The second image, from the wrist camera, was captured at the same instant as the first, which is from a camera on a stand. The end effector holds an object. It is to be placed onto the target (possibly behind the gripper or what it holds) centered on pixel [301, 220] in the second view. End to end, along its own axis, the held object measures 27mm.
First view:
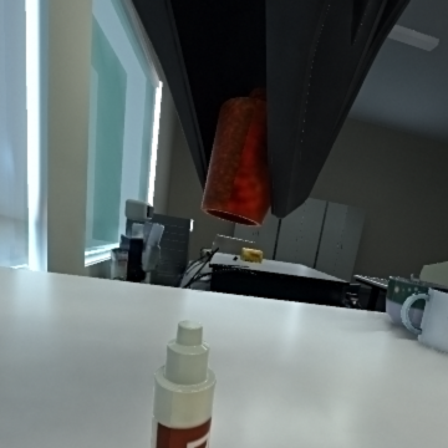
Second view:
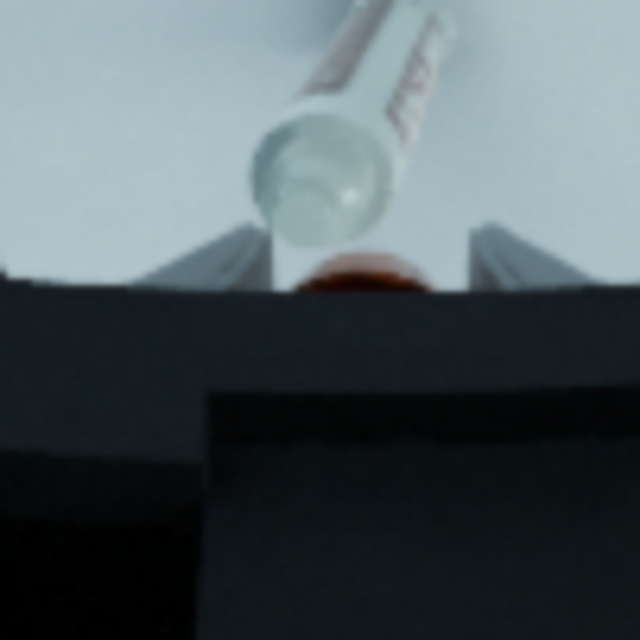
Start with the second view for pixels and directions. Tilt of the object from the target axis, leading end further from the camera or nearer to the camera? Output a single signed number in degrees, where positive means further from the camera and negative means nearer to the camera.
+7.7
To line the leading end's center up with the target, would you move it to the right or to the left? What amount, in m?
0.010 m left
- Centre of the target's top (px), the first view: [190, 323]
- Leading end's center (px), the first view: [232, 218]
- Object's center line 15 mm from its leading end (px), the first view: [247, 152]
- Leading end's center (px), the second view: [370, 322]
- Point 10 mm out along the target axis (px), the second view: [289, 248]
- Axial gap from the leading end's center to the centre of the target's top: 0.029 m
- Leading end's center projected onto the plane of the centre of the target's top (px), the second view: [393, 229]
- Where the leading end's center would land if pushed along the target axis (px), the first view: [216, 336]
